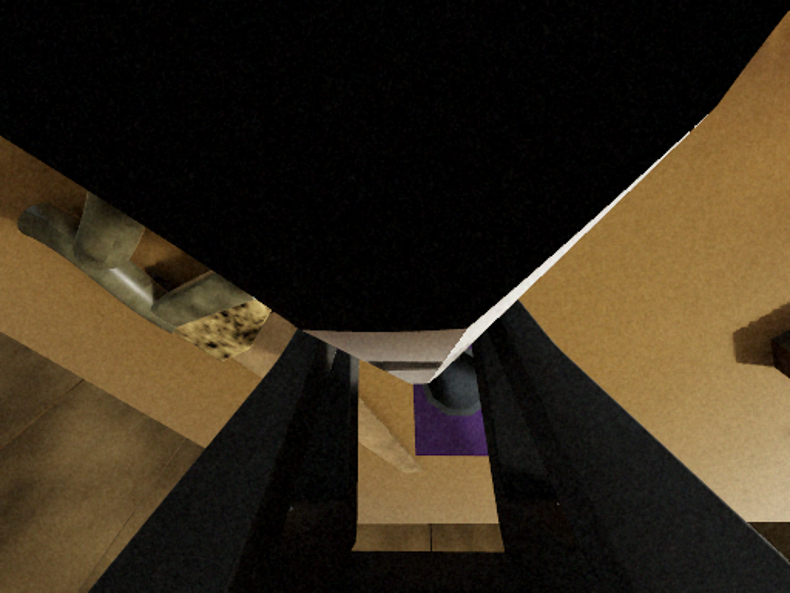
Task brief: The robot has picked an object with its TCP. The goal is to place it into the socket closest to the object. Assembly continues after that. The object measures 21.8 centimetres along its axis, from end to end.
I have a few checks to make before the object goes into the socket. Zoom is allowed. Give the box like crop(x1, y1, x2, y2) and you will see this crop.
crop(300, 230, 560, 490)
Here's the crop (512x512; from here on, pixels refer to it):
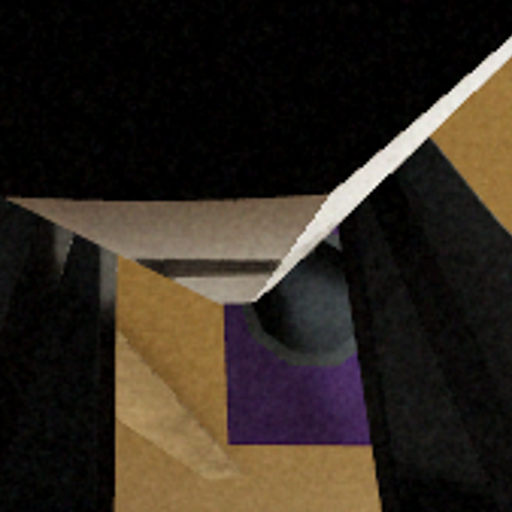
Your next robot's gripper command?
Tilt the object's tail end 4.0 deg left and 7.1 deg up in the image, pivoting on its leading end. Shift the object 23.3 mm right and 13.9 mm down in the image. Then slide it straight in.
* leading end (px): (232, 249)
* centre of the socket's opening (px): (306, 292)
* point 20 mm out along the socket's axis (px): (309, 280)
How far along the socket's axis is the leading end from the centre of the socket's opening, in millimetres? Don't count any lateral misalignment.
Unclear from nearly end-on: about 0 to 16 mm. A look from the side would settle it.
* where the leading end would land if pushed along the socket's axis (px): (234, 252)
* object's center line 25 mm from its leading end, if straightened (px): (224, 228)
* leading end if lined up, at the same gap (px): (307, 289)
